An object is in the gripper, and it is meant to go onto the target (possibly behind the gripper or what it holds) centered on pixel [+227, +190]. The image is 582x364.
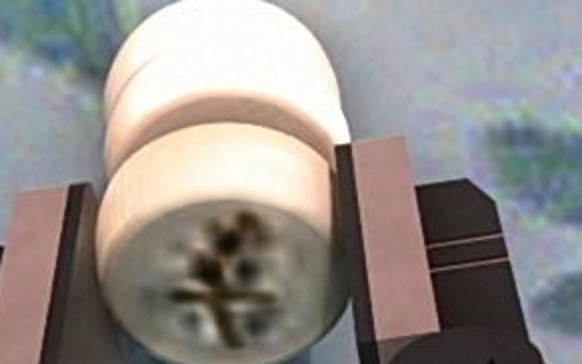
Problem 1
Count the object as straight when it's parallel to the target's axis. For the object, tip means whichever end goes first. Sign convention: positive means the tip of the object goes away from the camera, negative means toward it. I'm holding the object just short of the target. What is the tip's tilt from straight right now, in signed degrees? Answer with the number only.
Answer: -8
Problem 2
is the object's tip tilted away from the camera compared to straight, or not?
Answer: no
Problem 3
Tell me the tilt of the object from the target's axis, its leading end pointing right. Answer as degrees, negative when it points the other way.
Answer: -1
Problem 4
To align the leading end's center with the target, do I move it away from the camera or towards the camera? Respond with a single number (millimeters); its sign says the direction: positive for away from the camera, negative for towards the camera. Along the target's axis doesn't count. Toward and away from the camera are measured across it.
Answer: 0
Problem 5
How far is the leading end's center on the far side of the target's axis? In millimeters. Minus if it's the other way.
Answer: 0
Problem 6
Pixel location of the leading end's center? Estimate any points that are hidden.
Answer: [224, 213]
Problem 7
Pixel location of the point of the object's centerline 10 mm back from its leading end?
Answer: [226, 286]
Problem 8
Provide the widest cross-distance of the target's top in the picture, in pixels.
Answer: 243 px
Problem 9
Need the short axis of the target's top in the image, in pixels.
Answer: 204 px
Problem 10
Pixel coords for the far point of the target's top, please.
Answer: [229, 291]
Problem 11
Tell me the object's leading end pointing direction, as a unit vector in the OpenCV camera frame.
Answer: [-0.02, -0.56, 0.83]
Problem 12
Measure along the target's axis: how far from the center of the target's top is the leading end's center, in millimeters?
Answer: 4 mm
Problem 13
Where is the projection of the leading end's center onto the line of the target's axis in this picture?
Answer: [228, 211]
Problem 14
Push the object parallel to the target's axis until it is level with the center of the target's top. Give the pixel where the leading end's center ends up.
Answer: [224, 191]
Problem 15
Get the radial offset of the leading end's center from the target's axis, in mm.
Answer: 0 mm
